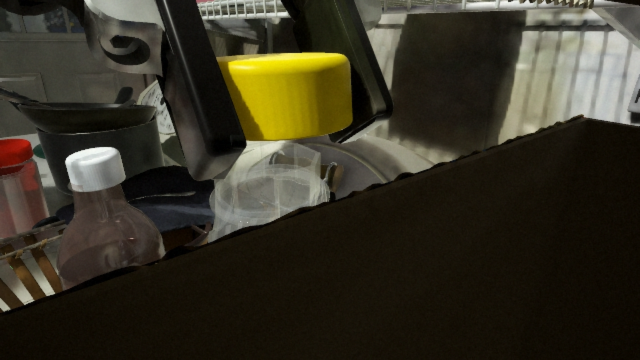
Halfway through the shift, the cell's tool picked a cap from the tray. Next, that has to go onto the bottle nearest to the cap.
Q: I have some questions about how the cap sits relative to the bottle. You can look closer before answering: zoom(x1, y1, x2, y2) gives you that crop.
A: zoom(160, 30, 390, 260)
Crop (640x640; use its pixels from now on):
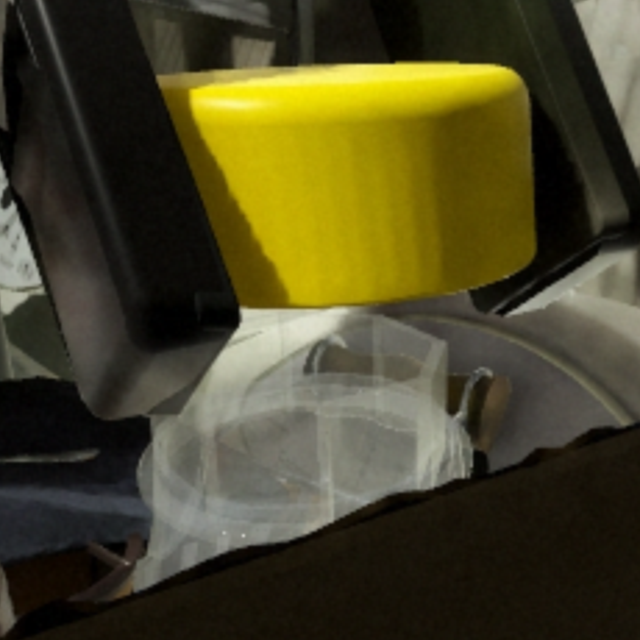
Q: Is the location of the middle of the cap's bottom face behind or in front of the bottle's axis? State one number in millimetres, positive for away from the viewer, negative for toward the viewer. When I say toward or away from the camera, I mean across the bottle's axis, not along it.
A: -9.4
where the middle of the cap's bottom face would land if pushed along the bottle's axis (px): (337, 384)
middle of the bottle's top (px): (301, 352)
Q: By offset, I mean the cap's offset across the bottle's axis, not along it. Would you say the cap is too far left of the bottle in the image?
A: No
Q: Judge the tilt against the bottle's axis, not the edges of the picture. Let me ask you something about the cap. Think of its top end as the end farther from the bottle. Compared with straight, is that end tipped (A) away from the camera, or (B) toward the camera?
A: A
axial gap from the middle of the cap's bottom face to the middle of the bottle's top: 11.8 mm
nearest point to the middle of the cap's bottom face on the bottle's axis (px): (295, 237)
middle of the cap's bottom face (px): (332, 260)
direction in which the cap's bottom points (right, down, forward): [0.04, 0.93, 0.35]
